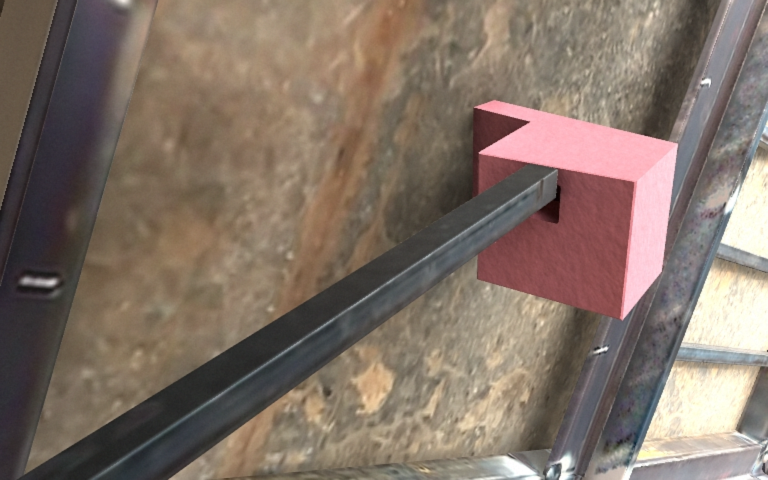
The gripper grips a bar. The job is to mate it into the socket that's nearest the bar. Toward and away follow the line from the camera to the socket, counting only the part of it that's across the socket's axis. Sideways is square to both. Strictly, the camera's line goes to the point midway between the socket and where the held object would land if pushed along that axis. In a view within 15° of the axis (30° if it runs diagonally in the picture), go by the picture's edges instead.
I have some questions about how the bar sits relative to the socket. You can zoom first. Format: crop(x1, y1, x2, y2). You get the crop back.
crop(440, 60, 610, 230)
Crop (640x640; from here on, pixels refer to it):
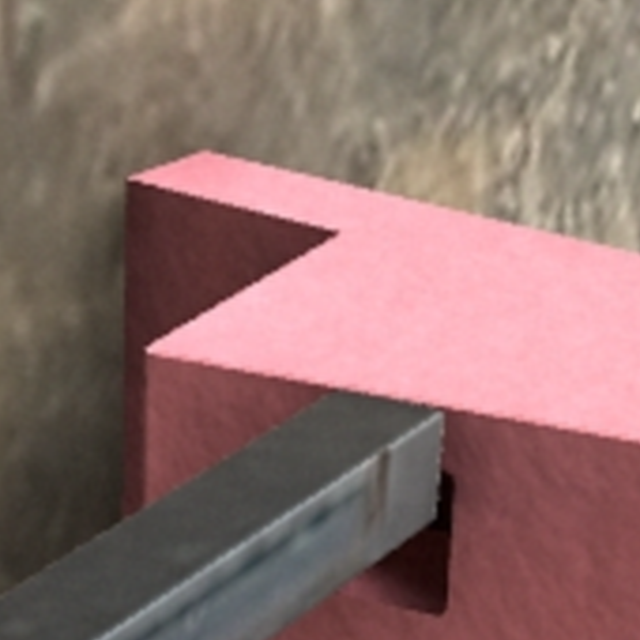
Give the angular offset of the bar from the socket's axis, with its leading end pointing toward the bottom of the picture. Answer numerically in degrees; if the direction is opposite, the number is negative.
1
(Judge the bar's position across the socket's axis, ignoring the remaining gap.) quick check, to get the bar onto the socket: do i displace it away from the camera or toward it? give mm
away from the camera, 7 mm
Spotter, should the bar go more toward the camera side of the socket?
No
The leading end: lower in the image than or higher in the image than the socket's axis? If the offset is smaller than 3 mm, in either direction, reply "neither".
Higher
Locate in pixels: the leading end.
(386,453)
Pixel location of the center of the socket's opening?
(378,531)
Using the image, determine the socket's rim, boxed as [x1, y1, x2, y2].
[304, 444, 455, 618]
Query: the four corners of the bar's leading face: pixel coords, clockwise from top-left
(335,385), (447,407), (438,521), (329,497)
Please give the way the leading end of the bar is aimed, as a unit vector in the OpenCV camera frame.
[0.59, -0.35, 0.72]
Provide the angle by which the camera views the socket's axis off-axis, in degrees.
33°
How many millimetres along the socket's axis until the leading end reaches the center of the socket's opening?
2 mm
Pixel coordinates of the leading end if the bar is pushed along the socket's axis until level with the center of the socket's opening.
(394,447)
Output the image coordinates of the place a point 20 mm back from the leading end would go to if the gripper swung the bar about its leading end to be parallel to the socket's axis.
(286,526)
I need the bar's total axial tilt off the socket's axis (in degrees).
1°
